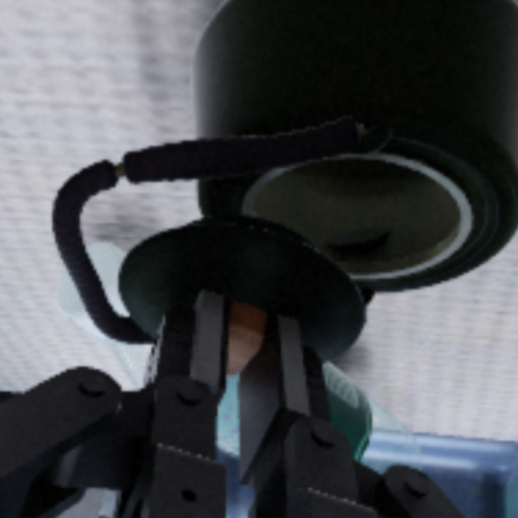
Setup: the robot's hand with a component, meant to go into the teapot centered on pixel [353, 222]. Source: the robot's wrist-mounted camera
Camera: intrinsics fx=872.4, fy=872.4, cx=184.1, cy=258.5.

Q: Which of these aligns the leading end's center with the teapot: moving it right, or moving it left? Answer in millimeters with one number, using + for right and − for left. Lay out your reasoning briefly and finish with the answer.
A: Leading end at [246, 266], teapot at [353, 222]
Gap along the axis ≈ 17.2 mm
Pushed straight in, it lands at [253, 211]
Its miss has a component of 100.8 px left
Scale that way ≈ 3.83 px/mm
Offset = 100.8 / 3.83 = 26.3 mm
Final answer: 26.3
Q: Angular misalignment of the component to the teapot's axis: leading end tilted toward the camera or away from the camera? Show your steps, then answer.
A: If it were straight, the component would be seen about 59° from end-on
It's seen about 55° from end-on
Its back end leans 59 - 55 = 4° toward the camera, so its leading end points away from the camera
Final answer: Away
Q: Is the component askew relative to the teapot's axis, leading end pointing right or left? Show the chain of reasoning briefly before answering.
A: Leading end at [246, 266]
20 mm back along its center line: [233, 333]
If it were straight, that would be at [237, 337]
The difference has a component of 3.9 px left
At about 4.13 px/mm, that's 3.9 / 4.13 = 0.9 mm
Its back end leans asin(0.9 / 20) = 3° that way, so its leading end points right
Final answer: Right
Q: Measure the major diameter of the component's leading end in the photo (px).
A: 166
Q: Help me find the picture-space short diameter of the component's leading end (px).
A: 95
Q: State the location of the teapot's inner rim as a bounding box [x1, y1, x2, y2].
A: [252, 158, 462, 275]
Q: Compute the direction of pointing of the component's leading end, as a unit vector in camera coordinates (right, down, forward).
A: [0.20, -0.80, 0.57]
